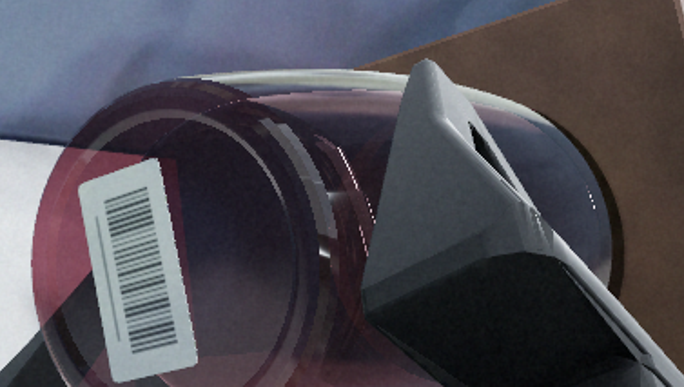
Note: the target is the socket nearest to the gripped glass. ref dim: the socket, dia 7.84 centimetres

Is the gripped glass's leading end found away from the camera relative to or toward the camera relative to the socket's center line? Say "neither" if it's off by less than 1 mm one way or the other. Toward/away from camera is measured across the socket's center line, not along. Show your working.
Leading end at (455, 242), socket at (472, 248)
Gap along the axis ≈ 10.6 mm
Pushed straight in, it lands at (473, 242)
Its miss has a component of 1.6 px toward the camera
Scale that way ≈ 3.53 px/mm
Offset = 1.6 / 3.53 = 0.5 mm
=> neither
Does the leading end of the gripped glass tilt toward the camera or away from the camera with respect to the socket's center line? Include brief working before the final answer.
If it were straight, the gripped glass would be seen about 27° from end-on
It's seen about 19° from end-on
Its tail end leans 27 - 19 = 8° toward the camera, so its leading end points away from the camera
=> Away
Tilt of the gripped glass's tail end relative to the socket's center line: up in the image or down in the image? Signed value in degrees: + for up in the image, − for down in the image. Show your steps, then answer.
Leading end at (455, 242)
50 mm back along its center line: (373, 248)
If it were straight, that would be at (347, 241)
The difference has a component of 6.9 px down in the image
At about 4.82 px/mm, that's 6.9 / 4.82 = 1.4 mm
Its tail end leans asin(1.4 / 50) = 2° that way, so its leading end points up in the image
=> -2
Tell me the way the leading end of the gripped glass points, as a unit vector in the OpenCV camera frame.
[0.50, 0.08, 0.86]
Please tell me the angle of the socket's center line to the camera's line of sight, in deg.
26
